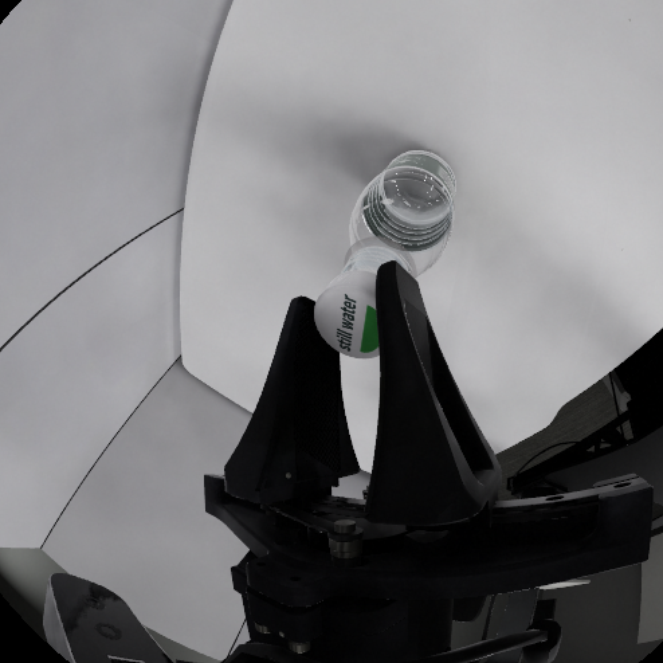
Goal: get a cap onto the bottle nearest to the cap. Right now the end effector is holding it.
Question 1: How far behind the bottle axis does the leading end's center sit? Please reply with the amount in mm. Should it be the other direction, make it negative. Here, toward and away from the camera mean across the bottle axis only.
2
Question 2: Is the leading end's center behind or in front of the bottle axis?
Behind
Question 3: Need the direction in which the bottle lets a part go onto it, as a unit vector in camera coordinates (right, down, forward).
[0.30, -0.59, 0.75]
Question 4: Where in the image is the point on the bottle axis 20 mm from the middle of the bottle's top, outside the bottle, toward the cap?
x=353, y=326
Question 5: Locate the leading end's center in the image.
x=363, y=308
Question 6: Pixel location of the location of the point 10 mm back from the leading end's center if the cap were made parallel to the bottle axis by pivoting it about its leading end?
x=356, y=324
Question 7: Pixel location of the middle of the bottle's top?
x=368, y=293
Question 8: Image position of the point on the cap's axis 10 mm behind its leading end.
x=354, y=322
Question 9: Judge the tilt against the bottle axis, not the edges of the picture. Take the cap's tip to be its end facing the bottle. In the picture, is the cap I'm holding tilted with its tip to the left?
No
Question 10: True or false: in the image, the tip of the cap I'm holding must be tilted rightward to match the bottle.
False
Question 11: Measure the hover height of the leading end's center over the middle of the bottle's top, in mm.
6
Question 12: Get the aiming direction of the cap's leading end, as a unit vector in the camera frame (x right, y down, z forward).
[0.35, -0.50, 0.79]
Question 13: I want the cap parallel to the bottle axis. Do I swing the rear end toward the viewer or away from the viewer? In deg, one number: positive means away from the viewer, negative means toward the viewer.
3.9
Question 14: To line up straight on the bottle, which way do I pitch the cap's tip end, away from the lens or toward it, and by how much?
Toward the lens, 3.9°
